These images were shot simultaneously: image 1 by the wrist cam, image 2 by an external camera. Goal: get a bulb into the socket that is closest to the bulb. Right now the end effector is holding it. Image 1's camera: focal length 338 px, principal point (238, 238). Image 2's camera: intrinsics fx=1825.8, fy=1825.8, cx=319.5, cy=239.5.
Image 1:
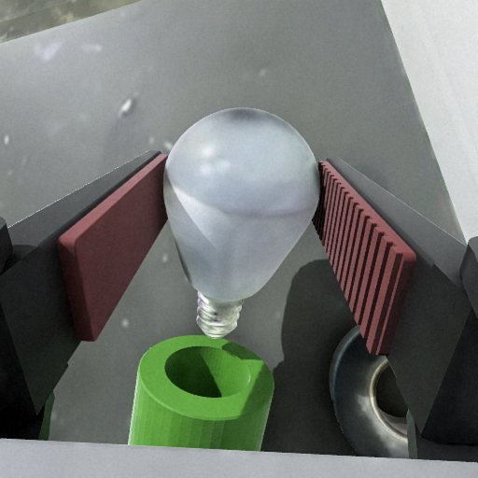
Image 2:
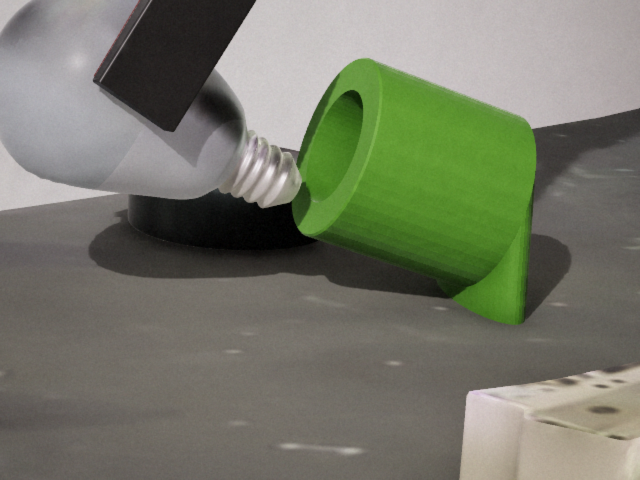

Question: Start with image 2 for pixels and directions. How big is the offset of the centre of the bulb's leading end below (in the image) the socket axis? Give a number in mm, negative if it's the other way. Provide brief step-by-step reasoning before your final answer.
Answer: Leading end at (297, 191), socket at (334, 146)
Gap along the axis ≈ 6.1 mm
Pushed straight in, it lands at (317, 198)
Its miss has a component of 54.6 px toward the bottom of the picture
Scale that way ≈ 3.77 px/mm
Offset = 54.6 / 3.77 = 14.5 mm
Answer: 14.5
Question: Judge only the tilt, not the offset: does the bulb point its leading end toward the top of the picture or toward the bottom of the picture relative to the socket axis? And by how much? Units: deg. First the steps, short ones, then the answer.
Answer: Leading end at (297, 191)
50 mm back along its center line: (132, 106)
If it were straight, that would be at (122, 130)
The difference has a component of 26.4 px toward the top of the picture
At about 3.94 px/mm, that's 26.4 / 3.94 = 6.7 mm
Its back end leans asin(6.7 / 50) = 8° that way, so its leading end points toward the bottom of the picture
Answer: 8° down
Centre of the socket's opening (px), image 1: (208, 368)
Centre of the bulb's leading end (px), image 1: (214, 335)
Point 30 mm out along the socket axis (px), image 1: (221, 293)
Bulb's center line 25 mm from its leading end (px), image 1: (223, 280)
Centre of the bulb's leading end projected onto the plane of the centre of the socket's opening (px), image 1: (211, 348)
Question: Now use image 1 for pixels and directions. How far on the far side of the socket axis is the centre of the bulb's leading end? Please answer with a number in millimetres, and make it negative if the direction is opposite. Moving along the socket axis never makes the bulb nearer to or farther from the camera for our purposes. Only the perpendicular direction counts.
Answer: 14.5
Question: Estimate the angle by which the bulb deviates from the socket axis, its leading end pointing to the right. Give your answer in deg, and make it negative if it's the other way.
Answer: 0
